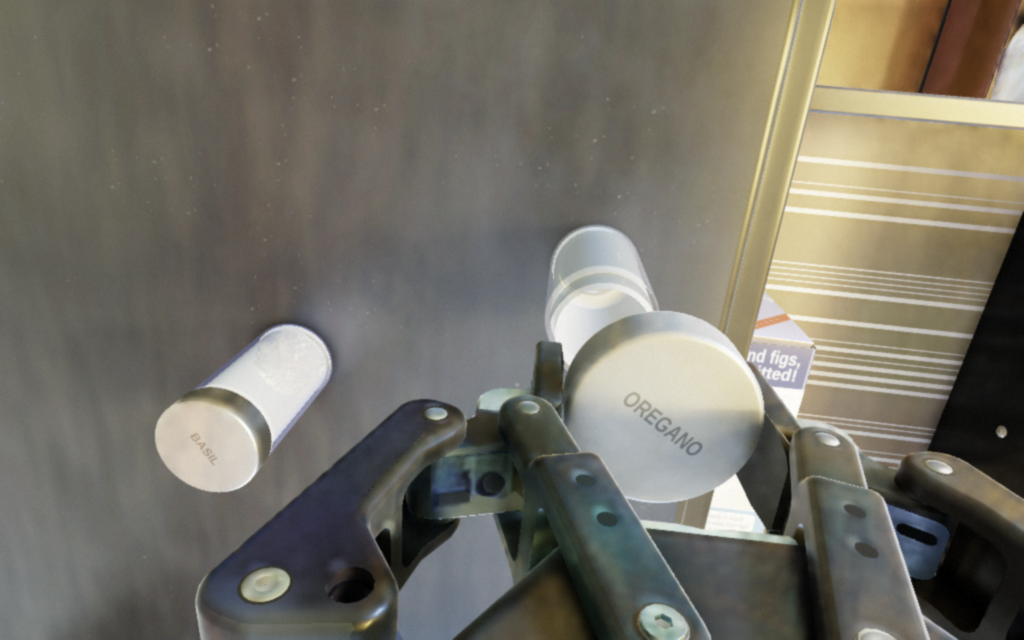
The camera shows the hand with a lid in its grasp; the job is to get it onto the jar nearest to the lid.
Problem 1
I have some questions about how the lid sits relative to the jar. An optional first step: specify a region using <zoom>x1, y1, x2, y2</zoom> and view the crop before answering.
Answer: <zoom>380, 50, 870, 540</zoom>
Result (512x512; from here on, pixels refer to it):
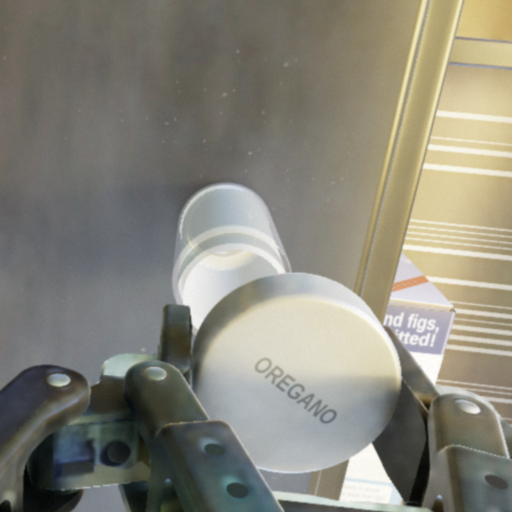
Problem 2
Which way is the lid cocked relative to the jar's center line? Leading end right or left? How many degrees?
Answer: 1° left
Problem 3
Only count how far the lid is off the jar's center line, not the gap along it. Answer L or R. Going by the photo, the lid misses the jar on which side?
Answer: R
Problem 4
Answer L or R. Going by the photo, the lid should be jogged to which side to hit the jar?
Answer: L
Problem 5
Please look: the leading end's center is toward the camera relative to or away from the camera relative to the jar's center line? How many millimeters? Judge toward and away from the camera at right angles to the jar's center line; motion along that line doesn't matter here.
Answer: 11.2 mm toward
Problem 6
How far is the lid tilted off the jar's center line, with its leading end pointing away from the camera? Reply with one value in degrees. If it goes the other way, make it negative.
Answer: 0
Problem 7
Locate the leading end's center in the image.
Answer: (286, 360)
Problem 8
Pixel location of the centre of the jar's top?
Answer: (231, 284)
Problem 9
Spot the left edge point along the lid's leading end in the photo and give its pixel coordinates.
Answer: (193, 377)
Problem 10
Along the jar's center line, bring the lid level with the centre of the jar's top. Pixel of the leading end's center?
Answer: (256, 250)
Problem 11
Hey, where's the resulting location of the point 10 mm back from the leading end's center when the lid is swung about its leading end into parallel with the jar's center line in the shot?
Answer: (292, 381)
